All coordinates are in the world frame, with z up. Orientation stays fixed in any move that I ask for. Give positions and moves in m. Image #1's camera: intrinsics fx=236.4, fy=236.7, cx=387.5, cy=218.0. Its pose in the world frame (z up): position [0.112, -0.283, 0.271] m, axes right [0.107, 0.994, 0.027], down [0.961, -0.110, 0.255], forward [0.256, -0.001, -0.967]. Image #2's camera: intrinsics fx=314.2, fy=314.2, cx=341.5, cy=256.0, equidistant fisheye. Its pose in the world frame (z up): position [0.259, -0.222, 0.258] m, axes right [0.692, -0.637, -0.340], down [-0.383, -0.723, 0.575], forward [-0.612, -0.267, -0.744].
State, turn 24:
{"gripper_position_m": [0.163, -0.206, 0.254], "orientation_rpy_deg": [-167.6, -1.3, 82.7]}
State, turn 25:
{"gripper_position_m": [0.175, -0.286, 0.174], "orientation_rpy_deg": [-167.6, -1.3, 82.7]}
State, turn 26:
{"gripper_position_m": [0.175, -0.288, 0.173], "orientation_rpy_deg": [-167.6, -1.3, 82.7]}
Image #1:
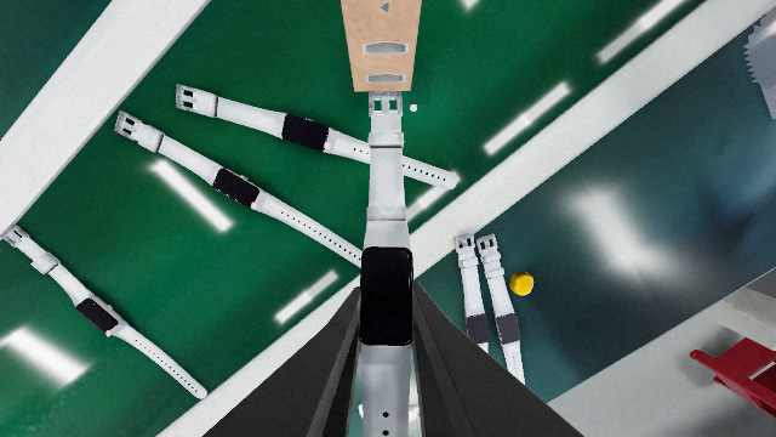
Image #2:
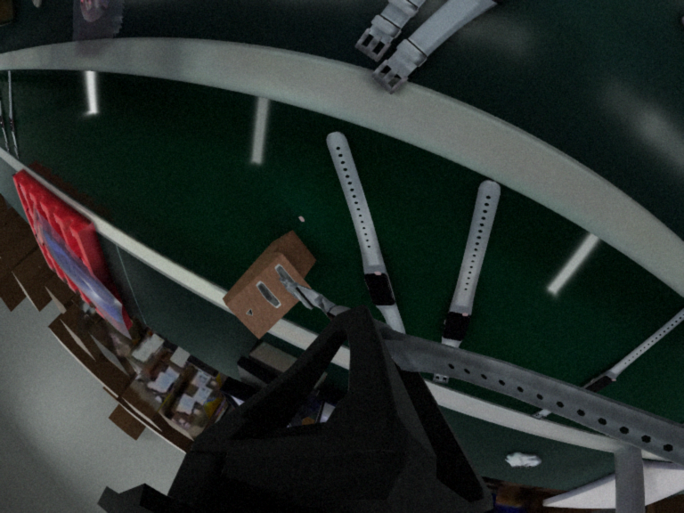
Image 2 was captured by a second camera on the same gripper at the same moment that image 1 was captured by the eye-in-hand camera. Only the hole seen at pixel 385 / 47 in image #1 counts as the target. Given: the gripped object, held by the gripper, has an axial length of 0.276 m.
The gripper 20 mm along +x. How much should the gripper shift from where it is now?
[0.020, 0.000, 0.000]
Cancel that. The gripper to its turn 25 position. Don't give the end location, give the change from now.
[0.000, 0.002, 0.001]
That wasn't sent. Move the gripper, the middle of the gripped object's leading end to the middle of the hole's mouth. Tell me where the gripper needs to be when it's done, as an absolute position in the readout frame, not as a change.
[0.152, -0.285, 0.174]
